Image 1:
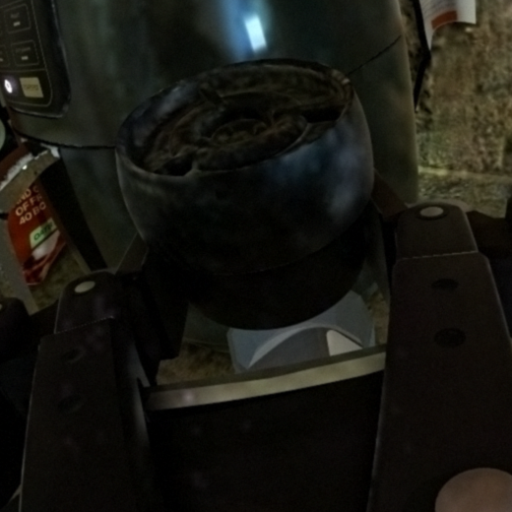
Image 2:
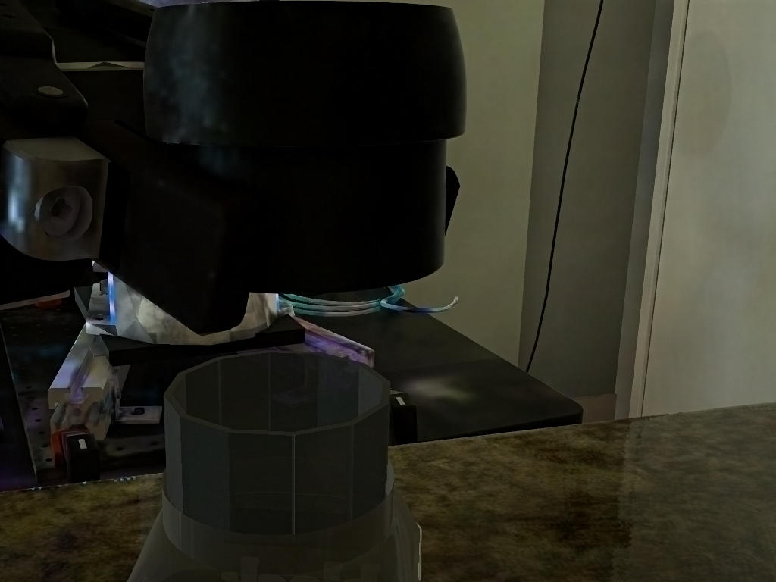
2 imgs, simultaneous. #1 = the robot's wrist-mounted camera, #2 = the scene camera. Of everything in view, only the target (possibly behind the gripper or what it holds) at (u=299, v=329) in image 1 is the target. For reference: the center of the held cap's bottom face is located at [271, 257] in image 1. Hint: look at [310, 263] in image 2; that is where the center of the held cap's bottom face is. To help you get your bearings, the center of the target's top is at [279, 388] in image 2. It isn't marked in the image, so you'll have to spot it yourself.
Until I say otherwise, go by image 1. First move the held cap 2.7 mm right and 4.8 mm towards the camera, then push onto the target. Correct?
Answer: No. Swing the held cap's rear end 3° away from the camera, pivoting on its bottom. Then make that move, and guide it straight on.

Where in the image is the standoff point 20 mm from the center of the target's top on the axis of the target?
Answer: [288, 278]

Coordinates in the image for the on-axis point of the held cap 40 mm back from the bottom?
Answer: [235, 114]

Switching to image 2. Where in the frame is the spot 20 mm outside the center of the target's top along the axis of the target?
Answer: [279, 282]

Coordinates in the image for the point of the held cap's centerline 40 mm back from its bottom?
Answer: [304, 24]

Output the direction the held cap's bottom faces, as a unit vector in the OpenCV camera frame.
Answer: [0.00, 0.97, 0.23]

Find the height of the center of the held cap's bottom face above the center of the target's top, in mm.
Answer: 23.7 mm

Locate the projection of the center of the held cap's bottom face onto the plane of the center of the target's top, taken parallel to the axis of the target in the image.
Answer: [309, 390]

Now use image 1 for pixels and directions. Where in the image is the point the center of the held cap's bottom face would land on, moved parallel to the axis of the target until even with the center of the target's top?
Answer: [287, 318]

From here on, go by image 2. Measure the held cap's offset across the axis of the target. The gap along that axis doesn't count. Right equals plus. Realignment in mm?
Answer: -5.3 mm

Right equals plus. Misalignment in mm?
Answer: 5.3 mm
